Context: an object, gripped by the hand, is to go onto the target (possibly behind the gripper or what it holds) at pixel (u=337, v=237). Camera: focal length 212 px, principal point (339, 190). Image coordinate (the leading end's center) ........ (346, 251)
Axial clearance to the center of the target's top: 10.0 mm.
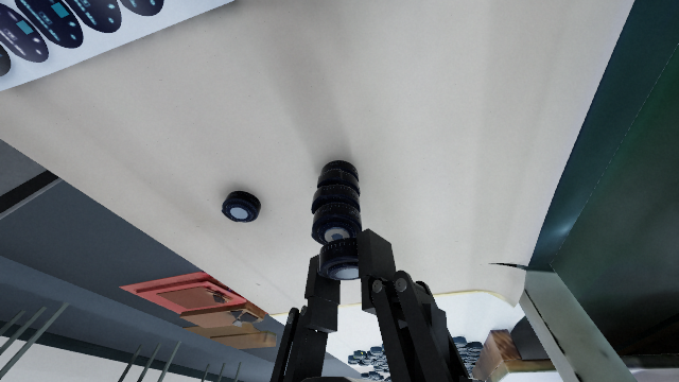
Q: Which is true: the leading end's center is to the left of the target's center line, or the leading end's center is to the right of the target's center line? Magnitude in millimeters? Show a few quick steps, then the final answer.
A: Leading end at (346, 251), target at (337, 237)
Gap along the axis ≈ 10.0 mm
Pushed straight on, it lands at (346, 235)
Its miss has a component of 9.4 px to the right
Scale that way ≈ 1.77 px/mm
Offset = 9.4 / 1.77 = 5.3 mm
Answer: right, 5.3 mm

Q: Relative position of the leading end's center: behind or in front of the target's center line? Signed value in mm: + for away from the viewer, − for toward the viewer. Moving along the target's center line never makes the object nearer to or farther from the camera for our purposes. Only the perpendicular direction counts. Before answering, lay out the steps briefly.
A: Leading end at (346, 251), target at (337, 237)
Gap along the axis ≈ 10.0 mm
Pushed straight on, it lands at (346, 235)
Its miss has a component of 2.1 px toward the viewer
Scale that way ≈ 1.07 px/mm
Offset = 2.1 / 1.07 = 2.0 mm
Answer: -2.0

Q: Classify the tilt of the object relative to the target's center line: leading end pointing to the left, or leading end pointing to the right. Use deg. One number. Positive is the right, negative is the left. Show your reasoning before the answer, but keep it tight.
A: Leading end at (346, 251)
10 mm back along its center line: (348, 270)
If it were straight, that would be at (346, 268)
The difference has a component of 1.5 px to the right
At about 2.03 px/mm, that's 1.5 / 2.03 = 0.7 mm
Its rear end leans asin(0.7 / 10) = 4° that way, so its leading end points to the left
Answer: -4

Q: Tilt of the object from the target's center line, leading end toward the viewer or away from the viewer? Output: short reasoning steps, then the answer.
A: If it were straight, the object would be seen about 57° from end-on
It's seen about 66° from end-on
Its rear end leans 66 - 57 = 9° away from the viewer, so its leading end points toward the viewer
Answer: toward
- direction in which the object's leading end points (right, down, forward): [-0.05, -0.76, 0.64]
